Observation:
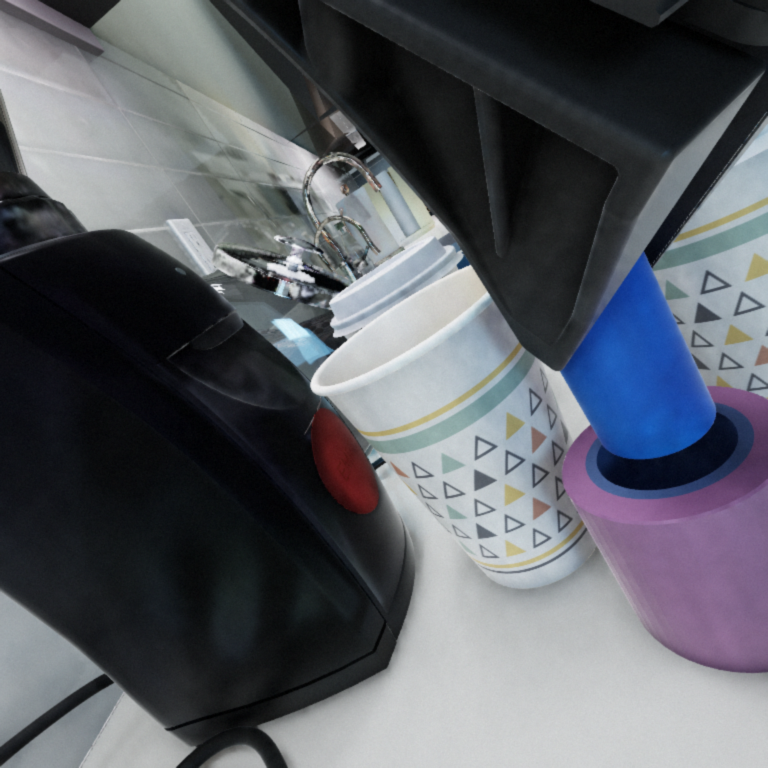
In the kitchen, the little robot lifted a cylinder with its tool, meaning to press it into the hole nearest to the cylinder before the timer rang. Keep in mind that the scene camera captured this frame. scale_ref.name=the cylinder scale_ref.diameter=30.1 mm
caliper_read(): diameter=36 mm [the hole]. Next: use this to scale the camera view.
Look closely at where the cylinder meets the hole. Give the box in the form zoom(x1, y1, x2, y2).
zoom(458, 240, 768, 550)
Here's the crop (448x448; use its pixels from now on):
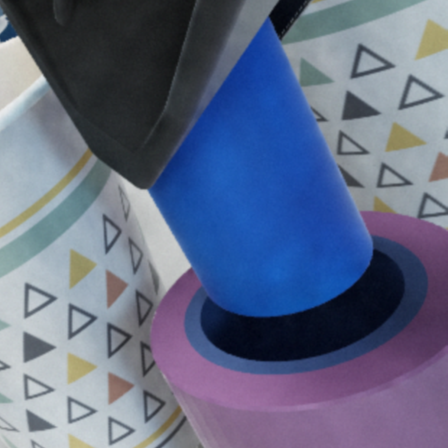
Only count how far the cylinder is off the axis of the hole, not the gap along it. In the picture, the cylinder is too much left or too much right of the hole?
Too much right
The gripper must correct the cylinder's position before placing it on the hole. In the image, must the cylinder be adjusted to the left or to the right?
To the left
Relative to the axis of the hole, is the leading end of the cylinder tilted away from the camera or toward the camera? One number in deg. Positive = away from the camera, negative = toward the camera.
+3
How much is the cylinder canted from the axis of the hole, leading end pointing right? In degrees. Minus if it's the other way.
+1
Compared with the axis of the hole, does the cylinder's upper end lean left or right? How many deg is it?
Left, 1°
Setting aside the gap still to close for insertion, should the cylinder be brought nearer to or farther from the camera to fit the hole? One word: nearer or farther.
nearer
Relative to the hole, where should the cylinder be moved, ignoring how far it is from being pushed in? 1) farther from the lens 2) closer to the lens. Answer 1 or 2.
2
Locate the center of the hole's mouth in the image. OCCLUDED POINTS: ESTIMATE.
(293, 297)
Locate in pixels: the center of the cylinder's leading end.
(283, 264)
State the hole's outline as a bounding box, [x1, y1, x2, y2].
[200, 241, 404, 361]
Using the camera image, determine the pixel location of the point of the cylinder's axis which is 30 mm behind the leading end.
(220, 140)
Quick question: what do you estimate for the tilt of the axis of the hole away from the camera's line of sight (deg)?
54°
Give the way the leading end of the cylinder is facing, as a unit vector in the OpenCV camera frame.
[0.56, 0.77, 0.31]
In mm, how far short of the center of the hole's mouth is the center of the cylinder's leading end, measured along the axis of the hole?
7 mm
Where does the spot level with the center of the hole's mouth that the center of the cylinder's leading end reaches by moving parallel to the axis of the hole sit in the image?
(297, 292)
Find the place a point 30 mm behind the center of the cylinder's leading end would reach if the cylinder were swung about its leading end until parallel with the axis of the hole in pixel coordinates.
(222, 135)
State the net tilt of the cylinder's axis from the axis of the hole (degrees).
3°
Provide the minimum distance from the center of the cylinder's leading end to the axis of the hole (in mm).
2 mm
